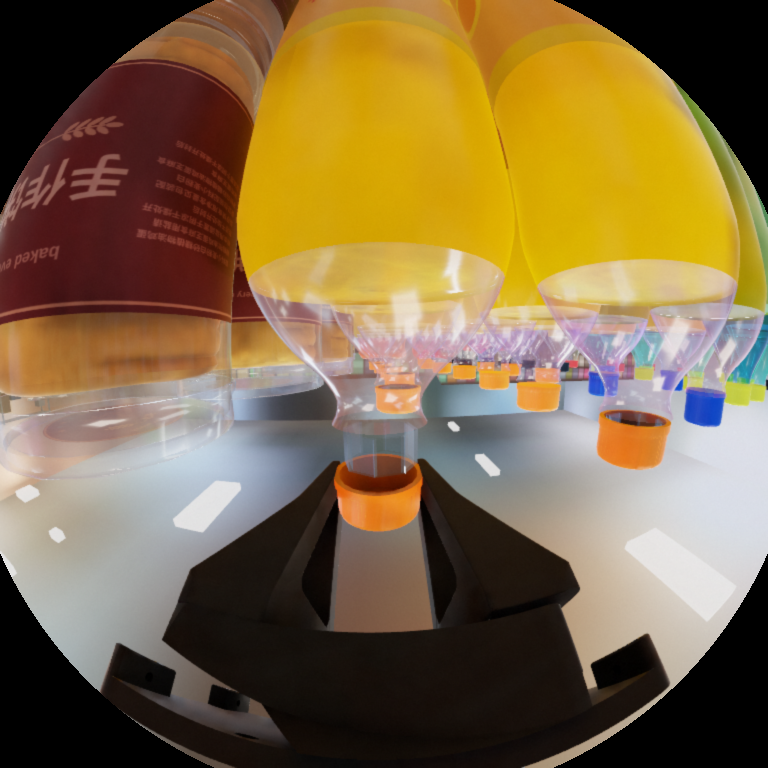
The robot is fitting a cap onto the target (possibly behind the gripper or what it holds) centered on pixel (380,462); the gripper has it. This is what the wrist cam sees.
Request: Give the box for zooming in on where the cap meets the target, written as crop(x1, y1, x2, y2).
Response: crop(310, 400, 470, 560)
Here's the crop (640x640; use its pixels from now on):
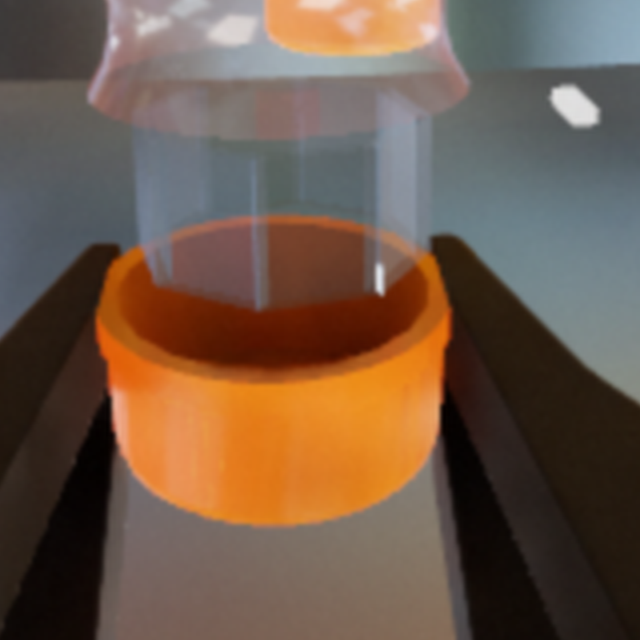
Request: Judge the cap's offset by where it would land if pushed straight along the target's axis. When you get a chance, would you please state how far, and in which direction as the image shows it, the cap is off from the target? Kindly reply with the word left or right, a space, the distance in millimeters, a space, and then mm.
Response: left 1 mm
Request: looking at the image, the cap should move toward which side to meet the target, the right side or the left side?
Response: the right side
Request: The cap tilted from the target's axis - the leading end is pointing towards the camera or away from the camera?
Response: towards
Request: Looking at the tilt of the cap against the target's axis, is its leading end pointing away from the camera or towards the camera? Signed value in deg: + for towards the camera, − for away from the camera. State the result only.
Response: 3.9
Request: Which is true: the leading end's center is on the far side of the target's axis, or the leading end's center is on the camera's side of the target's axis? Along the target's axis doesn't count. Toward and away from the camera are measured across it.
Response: camera's side
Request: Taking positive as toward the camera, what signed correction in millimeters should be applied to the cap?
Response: -2 mm
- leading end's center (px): (272, 288)
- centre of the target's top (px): (282, 248)
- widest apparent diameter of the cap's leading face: 357 px
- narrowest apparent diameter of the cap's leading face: 169 px
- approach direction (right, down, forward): [-0.02, -0.99, -0.12]
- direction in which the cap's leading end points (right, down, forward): [-0.02, -0.98, -0.19]
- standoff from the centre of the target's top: 3 mm
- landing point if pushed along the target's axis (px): (272, 259)
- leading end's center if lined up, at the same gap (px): (283, 277)
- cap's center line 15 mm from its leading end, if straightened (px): (277, 431)
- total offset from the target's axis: 2 mm
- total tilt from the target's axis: 3.9 deg
